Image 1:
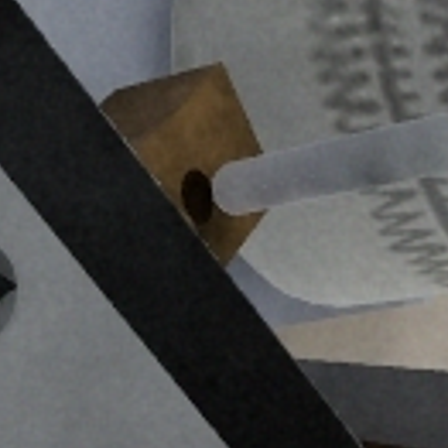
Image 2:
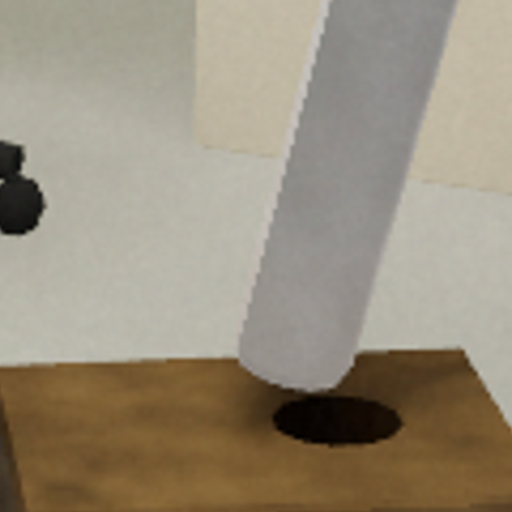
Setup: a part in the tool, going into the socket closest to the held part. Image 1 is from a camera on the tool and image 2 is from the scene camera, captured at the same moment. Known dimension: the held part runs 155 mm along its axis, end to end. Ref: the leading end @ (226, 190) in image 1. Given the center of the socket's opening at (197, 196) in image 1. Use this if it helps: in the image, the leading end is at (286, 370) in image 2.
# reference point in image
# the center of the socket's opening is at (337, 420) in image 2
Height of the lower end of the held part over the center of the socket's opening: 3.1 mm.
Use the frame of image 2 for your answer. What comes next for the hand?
Swing the part's tail end 13 degrees to the left and 3 degrees away from the viewer, pivoting on its leading end. Move the part 3.4 mm to the right and 0.7 mm toward the viewer. Then guide it straight in.
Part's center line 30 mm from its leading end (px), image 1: (372, 158)
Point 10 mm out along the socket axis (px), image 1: (252, 185)
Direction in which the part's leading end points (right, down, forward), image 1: [-0.72, 0.29, 0.63]
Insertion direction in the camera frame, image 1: [-0.85, 0.27, 0.45]
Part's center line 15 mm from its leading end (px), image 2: (346, 157)
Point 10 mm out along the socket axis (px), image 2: (343, 274)
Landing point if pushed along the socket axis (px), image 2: (285, 414)
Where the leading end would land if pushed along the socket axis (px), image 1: (210, 193)
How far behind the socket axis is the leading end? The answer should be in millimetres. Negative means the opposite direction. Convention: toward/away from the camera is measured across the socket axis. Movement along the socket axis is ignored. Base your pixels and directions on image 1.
3.5
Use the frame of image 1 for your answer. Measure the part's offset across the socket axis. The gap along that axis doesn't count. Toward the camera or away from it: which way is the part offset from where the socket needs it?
Away
